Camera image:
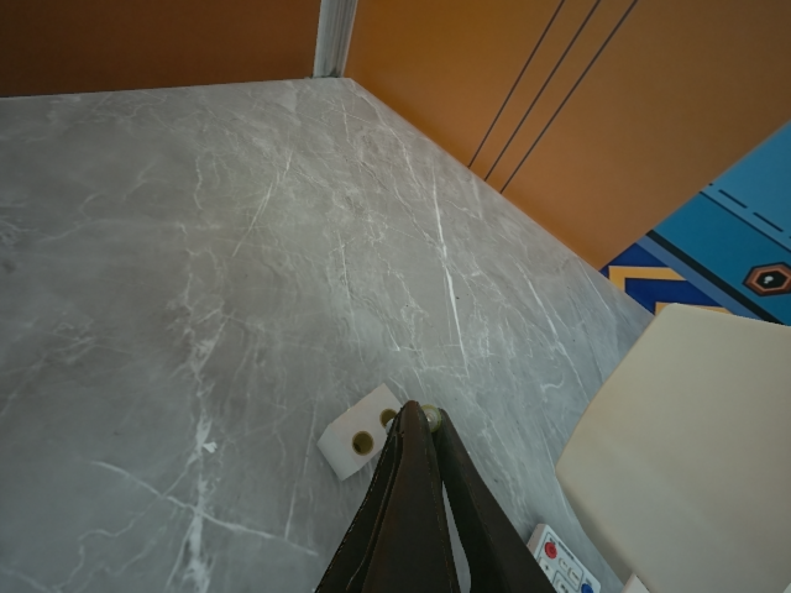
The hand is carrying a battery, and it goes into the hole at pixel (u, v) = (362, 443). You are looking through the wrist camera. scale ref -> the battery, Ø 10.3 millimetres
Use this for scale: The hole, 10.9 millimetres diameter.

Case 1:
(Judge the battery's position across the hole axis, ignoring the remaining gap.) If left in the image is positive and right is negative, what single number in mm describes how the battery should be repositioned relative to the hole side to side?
+8 mm

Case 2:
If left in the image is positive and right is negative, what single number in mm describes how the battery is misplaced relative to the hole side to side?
-8 mm

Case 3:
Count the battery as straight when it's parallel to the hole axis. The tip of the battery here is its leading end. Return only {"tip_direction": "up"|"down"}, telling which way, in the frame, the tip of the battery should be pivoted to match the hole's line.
{"tip_direction": "down"}

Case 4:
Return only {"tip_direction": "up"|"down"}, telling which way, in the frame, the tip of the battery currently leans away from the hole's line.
{"tip_direction": "up"}
